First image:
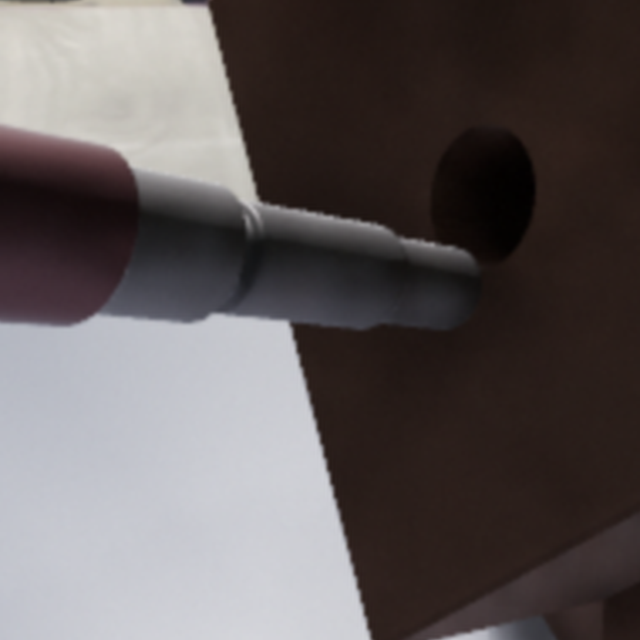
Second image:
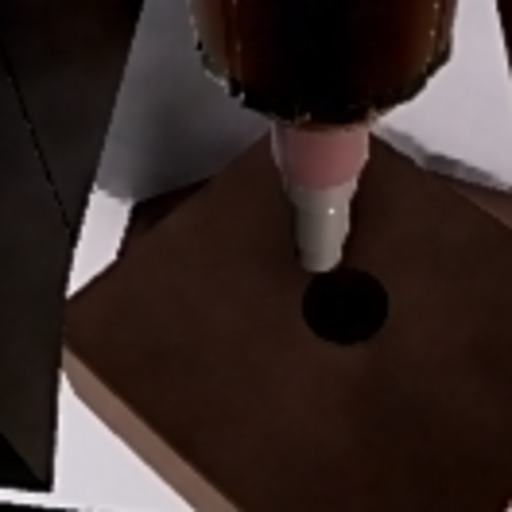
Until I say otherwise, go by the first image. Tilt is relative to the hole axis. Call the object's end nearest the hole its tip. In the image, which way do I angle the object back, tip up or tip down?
Tip up
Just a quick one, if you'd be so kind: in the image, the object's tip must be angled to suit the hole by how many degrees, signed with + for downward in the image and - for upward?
-4.6°
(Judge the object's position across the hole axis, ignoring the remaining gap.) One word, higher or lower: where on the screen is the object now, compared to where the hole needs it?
lower
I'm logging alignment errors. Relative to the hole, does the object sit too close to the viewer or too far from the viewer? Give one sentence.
It sits too close to the viewer.
